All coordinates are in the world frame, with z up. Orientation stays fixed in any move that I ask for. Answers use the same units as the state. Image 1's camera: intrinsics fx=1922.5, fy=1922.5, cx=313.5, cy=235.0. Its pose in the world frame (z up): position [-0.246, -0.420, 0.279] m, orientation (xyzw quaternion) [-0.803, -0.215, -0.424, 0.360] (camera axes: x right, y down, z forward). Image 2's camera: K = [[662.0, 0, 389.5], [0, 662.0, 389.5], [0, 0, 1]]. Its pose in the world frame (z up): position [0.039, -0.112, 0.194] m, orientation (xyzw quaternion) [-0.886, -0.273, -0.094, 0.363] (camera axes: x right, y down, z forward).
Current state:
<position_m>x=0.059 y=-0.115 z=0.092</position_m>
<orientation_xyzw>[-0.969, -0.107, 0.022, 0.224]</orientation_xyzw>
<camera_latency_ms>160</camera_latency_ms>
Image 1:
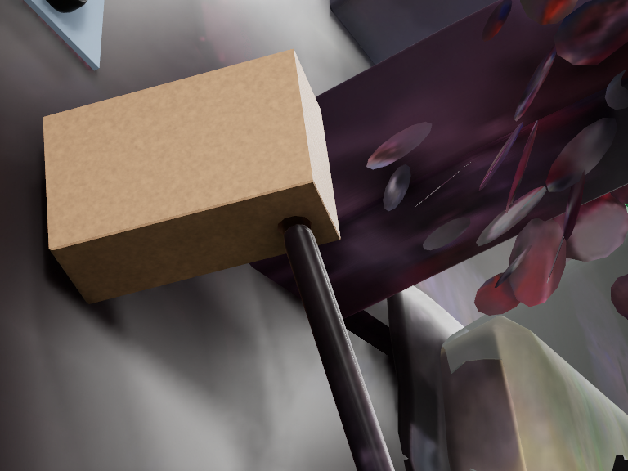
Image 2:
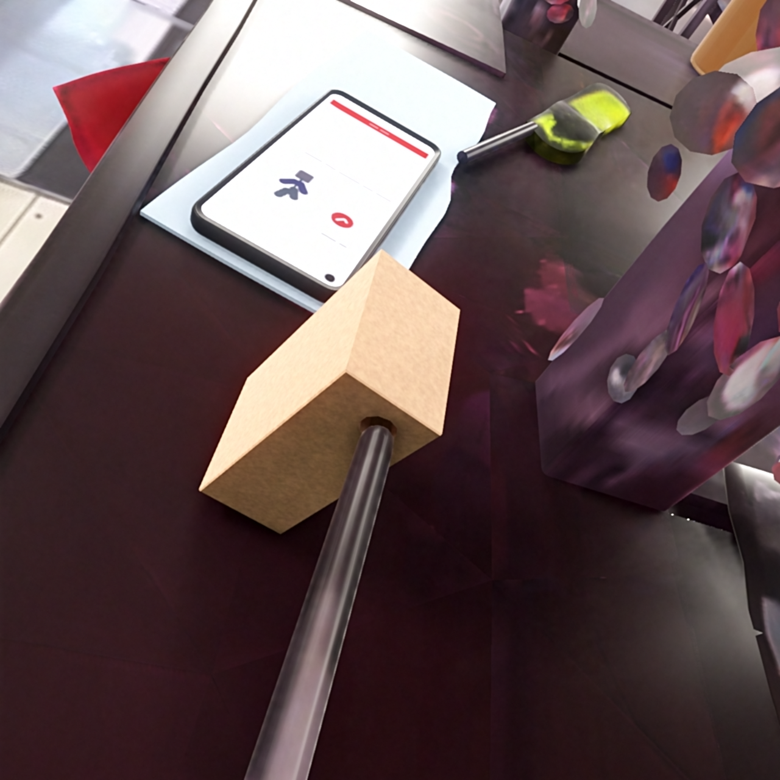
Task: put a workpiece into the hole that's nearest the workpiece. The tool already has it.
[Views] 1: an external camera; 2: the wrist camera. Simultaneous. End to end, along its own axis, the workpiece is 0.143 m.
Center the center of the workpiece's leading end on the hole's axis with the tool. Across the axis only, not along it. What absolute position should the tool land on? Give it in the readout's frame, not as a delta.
x=0.058 y=-0.115 z=0.092
